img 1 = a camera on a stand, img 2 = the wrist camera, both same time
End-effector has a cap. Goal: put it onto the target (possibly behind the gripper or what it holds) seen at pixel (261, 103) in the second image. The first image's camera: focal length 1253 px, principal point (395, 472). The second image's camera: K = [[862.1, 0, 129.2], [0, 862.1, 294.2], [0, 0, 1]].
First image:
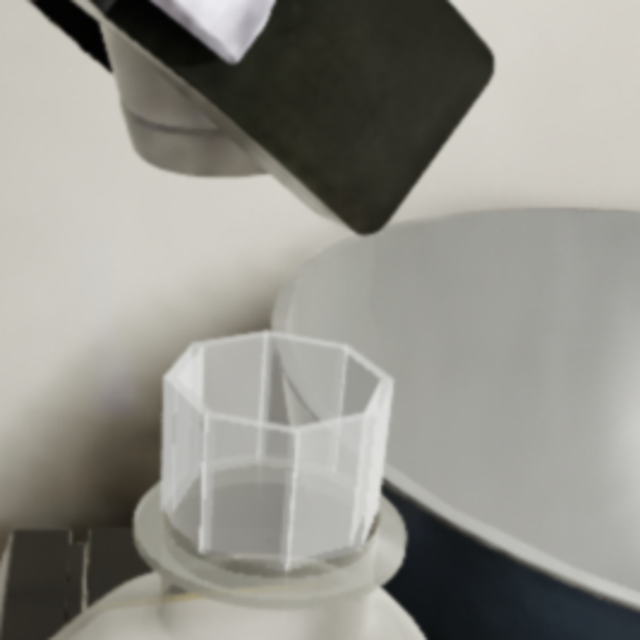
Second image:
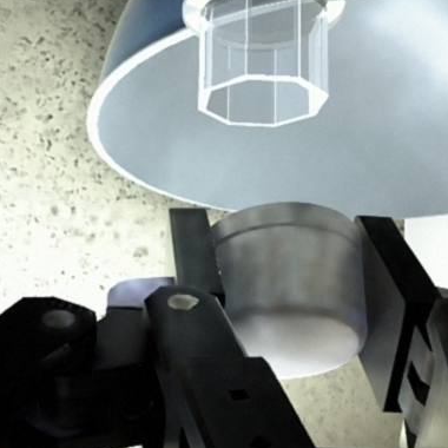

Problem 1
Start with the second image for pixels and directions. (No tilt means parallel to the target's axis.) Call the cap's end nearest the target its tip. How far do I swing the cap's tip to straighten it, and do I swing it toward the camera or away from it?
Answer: 19.1°, toward the camera
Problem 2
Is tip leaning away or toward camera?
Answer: away
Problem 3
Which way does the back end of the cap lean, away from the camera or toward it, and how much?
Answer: Toward the camera, 19.1 degrees.
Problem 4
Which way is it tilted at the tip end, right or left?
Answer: left
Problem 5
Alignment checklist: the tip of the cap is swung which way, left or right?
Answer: left
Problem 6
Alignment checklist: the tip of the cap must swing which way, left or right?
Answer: right
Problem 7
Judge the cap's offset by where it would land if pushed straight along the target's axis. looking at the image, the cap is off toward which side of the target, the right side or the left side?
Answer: the right side
